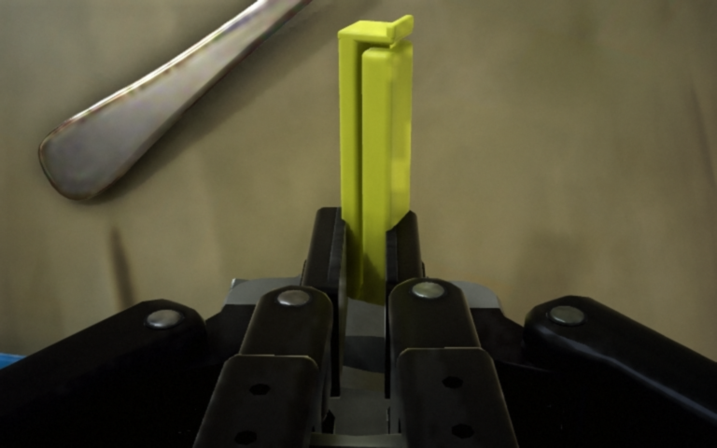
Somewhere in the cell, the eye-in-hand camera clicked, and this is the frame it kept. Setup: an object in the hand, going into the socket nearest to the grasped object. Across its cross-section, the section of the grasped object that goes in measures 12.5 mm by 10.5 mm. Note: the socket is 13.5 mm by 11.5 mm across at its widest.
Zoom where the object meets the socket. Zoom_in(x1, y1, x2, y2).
zoom_in(200, 48, 600, 448)
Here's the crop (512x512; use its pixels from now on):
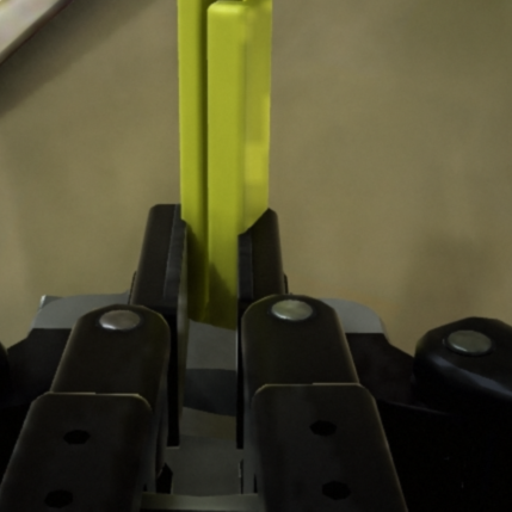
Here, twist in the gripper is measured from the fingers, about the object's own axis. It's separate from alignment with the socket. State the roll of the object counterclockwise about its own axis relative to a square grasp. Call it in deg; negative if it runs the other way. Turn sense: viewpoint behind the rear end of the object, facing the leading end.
-20
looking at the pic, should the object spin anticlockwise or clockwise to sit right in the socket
anticlockwise
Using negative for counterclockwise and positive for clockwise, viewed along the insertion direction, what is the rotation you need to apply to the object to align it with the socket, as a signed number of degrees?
-21°
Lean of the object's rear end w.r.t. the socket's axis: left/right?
Left
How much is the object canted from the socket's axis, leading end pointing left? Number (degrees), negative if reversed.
-7
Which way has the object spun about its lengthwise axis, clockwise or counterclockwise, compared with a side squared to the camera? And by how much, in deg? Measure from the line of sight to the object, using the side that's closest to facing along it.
Clockwise, 21°
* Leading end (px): (223, 315)
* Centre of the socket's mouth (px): (214, 390)
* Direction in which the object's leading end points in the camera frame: [0.01, 0.91, 0.42]
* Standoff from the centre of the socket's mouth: 13.8 mm
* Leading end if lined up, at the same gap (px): (225, 318)
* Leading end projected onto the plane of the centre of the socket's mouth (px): (212, 387)
